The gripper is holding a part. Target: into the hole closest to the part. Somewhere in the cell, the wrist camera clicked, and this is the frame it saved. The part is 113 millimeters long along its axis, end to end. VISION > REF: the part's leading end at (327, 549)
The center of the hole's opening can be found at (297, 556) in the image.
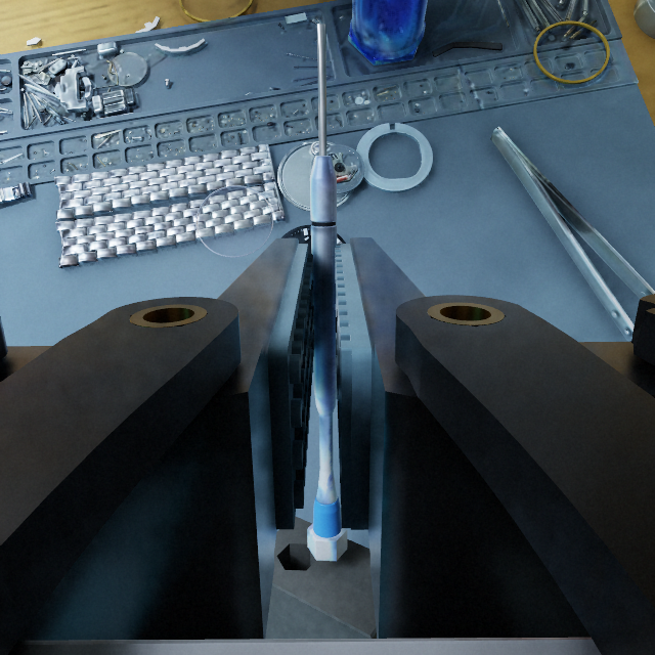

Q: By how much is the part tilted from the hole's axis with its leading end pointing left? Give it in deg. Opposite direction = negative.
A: 1
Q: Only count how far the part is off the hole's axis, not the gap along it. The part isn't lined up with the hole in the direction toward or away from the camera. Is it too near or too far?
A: Too near
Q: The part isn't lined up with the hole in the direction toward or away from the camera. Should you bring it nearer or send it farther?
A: Farther
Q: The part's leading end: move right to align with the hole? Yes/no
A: No
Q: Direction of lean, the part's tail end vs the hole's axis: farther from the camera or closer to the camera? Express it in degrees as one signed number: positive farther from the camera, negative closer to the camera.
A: 1
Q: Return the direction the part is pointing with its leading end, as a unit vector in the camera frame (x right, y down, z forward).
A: [0.01, 0.95, 0.32]
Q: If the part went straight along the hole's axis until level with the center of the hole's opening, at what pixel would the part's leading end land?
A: (327, 564)
